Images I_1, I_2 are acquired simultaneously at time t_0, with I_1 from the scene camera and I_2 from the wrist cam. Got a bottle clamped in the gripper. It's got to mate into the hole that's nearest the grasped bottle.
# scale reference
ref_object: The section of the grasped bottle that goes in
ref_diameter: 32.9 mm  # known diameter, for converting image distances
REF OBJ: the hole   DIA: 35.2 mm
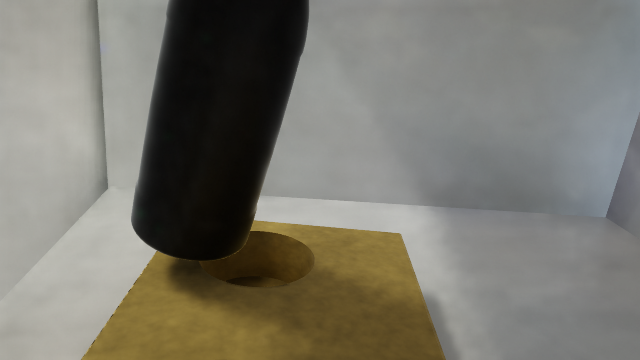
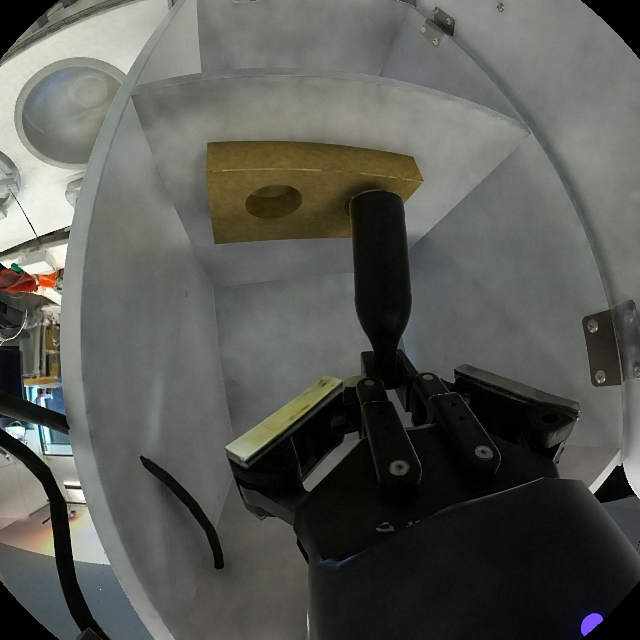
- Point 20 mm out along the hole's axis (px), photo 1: (261, 195)
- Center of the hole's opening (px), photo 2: (368, 204)
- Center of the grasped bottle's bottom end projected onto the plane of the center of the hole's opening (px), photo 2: (371, 187)
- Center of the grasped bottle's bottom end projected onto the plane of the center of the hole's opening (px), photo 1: (190, 261)
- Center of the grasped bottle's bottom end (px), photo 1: (190, 230)
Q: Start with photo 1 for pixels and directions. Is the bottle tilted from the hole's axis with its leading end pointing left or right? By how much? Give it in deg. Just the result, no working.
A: 11° left
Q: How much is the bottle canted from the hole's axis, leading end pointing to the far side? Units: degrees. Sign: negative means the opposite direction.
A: 6
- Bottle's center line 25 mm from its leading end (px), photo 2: (379, 240)
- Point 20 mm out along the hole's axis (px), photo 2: (376, 230)
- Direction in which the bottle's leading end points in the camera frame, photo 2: [-0.04, -1.00, 0.00]
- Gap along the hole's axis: 10 mm
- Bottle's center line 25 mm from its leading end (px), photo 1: (208, 151)
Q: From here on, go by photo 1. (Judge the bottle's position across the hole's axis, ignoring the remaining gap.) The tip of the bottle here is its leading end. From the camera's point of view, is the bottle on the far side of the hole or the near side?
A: The near side
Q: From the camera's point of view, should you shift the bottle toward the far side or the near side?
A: The far side
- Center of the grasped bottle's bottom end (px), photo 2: (375, 200)
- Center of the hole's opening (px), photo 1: (257, 256)
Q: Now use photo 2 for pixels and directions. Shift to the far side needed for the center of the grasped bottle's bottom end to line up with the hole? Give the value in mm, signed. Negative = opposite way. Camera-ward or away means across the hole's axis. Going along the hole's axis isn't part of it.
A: 19
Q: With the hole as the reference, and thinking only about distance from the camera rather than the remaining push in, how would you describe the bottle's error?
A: Closer to the camera than the target
